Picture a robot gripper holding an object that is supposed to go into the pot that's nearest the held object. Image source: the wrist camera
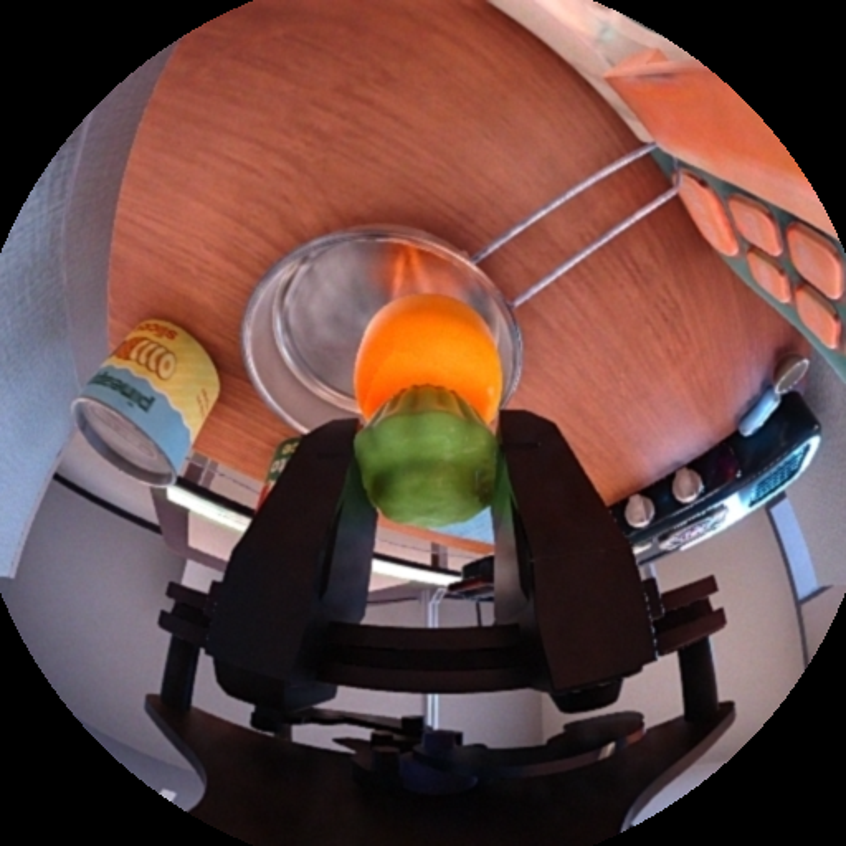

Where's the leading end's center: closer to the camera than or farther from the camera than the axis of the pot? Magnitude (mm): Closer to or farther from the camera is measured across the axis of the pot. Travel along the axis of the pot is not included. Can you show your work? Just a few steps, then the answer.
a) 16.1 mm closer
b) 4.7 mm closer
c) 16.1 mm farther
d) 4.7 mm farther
Leading end at (428, 351), pot at (376, 375)
Gap along the axis ≈ 5.8 mm
Pushed straight in, it lands at (428, 340)
Its miss has a component of 39.9 px closer to the camera
Scale that way ≈ 2.48 px/mm
Offset = 39.9 / 2.48 = 16.1 mm
Final answer: a
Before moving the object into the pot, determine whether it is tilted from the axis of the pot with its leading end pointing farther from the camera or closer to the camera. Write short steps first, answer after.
Leading end at (428, 351)
50 mm back along its center line: (425, 507)
If it were straight, that would be at (430, 511)
The difference has a component of 4.1 px closer to the camera
At about 2.45 px/mm, that's 4.1 / 2.45 = 1.7 mm
Its rear end leans asin(1.7 / 50) = 2° that way, so its leading end points farther from the camera
Final answer: farther
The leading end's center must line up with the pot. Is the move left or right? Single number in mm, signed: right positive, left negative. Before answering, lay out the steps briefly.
Leading end at (428, 351), pot at (376, 375)
Gap along the axis ≈ 5.8 mm
Pushed straight in, it lands at (428, 340)
Its miss has a component of 48.8 px right
Scale that way ≈ 3.11 px/mm
Offset = 48.8 / 3.11 = 15.7 mm
Final answer: -15.7
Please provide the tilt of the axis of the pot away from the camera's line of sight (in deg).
40
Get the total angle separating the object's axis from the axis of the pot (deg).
2
